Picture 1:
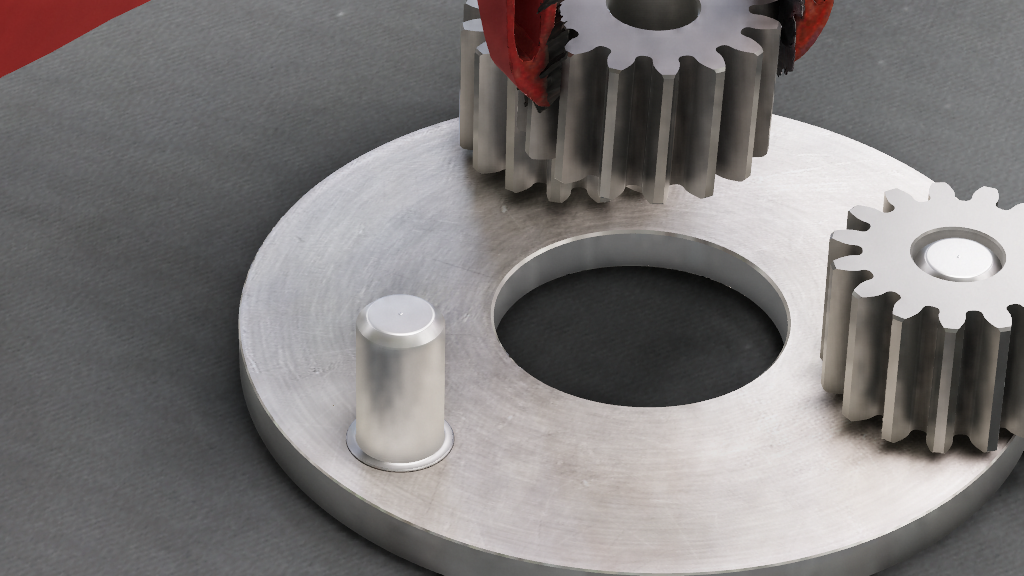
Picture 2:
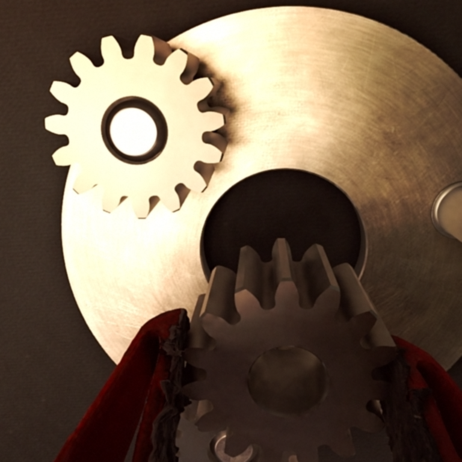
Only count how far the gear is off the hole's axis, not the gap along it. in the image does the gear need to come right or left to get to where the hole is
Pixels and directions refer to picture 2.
right
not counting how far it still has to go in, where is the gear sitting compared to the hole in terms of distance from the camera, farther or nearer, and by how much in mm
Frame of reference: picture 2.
farther, 6 mm
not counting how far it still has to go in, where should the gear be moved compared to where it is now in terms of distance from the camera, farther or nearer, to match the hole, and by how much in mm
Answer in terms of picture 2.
nearer, 6 mm
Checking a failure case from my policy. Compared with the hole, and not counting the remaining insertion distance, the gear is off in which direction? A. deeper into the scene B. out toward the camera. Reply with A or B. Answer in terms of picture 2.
A
